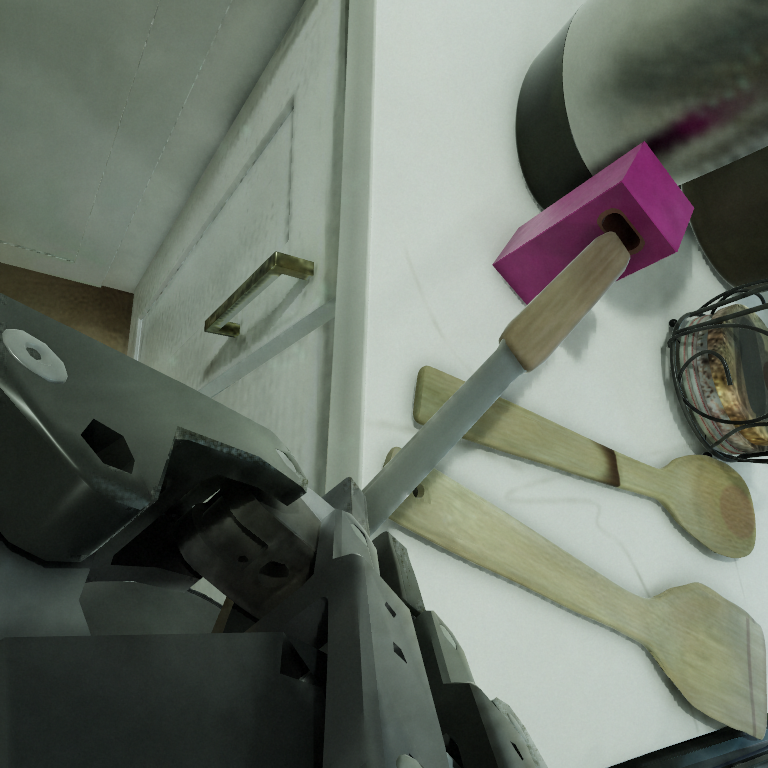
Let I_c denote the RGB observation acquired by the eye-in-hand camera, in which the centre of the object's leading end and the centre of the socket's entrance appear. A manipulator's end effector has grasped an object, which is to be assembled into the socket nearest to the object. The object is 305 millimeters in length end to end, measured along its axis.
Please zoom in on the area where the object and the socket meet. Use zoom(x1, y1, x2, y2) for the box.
zoom(500, 150, 680, 330)
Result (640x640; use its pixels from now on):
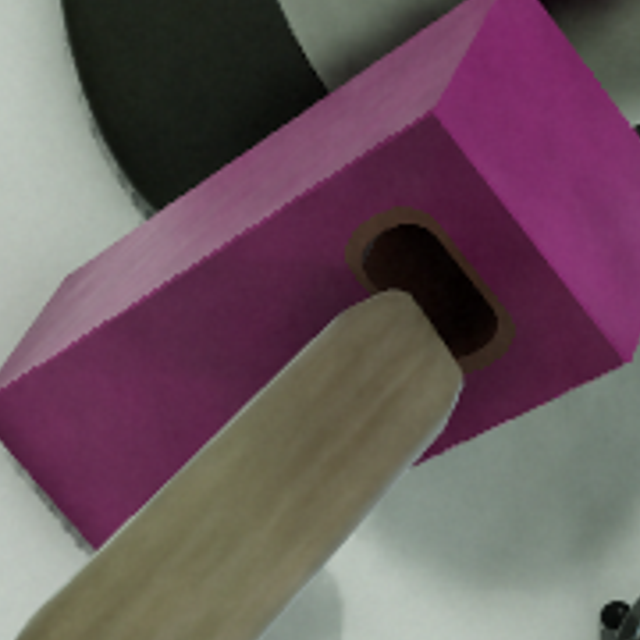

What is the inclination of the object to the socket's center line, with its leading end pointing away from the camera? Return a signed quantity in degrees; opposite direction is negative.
4

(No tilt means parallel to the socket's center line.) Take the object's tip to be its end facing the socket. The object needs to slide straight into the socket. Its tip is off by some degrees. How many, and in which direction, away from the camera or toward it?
4 degrees, away from the camera.

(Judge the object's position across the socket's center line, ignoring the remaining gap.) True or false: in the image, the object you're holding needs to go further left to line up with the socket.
True

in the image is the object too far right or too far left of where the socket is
too far right

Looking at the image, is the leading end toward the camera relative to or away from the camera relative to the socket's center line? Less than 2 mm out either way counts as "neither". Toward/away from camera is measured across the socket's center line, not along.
away

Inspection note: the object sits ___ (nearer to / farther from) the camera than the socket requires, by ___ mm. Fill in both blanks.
Farther from, 3.5 mm

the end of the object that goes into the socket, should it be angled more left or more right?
left

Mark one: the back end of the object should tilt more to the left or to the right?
right
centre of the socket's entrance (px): (429, 292)
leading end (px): (418, 342)
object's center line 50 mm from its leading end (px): (246, 522)
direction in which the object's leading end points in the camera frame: [0.63, -0.55, 0.55]
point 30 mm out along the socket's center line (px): (363, 420)
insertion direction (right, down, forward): [0.50, -0.67, 0.55]
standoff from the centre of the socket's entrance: 5.7 mm
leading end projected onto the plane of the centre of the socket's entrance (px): (429, 319)
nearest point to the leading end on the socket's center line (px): (417, 315)
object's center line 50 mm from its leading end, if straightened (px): (302, 573)
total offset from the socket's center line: 3.9 mm
